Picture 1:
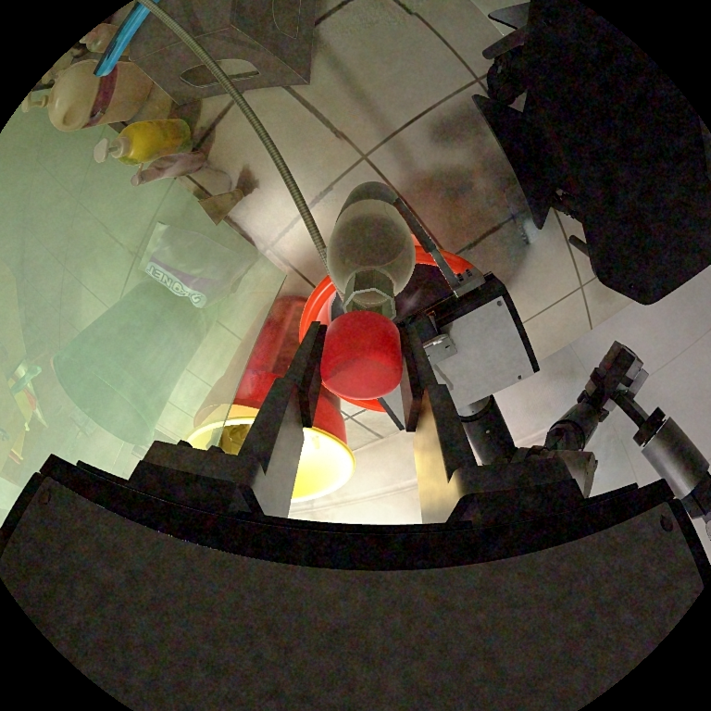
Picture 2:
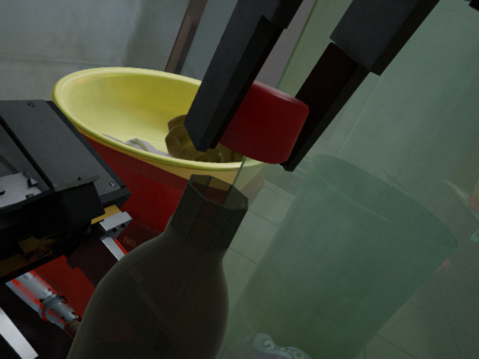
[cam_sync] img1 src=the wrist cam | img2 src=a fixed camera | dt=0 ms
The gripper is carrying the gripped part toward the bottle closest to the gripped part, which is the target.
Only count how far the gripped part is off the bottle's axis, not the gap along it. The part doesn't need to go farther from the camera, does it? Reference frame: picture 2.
No, it doesn't.

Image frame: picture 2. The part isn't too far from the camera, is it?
Yes, it is.

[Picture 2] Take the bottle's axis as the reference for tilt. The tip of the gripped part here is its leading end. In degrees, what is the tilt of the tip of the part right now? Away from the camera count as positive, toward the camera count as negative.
-4.0°

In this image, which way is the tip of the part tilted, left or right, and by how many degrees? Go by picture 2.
Right, 3.0 degrees

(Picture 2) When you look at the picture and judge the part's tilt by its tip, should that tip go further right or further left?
The tip should go further left.

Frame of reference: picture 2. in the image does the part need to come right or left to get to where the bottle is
left

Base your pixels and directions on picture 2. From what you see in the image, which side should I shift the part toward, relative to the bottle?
The left

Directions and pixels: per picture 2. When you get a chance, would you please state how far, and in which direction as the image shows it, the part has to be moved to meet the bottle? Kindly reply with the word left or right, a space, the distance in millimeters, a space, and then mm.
left 2 mm
